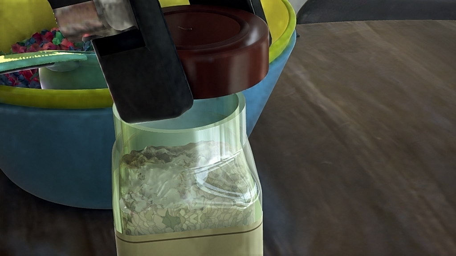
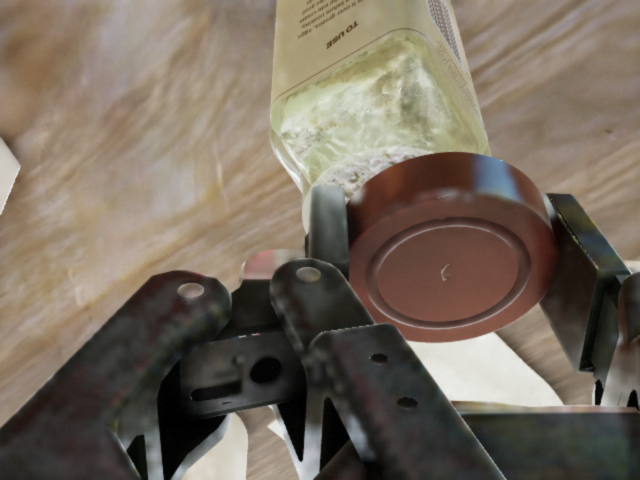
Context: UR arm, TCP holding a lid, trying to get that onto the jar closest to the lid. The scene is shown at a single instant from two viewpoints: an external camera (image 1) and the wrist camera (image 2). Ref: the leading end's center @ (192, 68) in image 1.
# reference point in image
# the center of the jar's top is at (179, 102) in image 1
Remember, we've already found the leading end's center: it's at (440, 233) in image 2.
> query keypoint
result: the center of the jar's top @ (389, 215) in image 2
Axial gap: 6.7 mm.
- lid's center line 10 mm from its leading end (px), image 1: (191, 36)
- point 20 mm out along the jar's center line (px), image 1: (175, 37)
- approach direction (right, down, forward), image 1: [0.03, 0.89, 0.45]
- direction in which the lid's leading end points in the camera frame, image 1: [0.02, 0.89, 0.46]
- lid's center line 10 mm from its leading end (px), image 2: (445, 268)
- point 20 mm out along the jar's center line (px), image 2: (396, 283)
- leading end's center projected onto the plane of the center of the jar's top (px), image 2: (436, 212)
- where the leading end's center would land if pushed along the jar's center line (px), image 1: (193, 88)
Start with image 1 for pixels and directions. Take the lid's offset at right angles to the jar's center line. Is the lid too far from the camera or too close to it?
Too far from the camera, by 9.3 mm.
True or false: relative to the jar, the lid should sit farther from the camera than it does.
False
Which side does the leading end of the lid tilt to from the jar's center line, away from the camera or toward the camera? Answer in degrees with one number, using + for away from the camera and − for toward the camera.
0
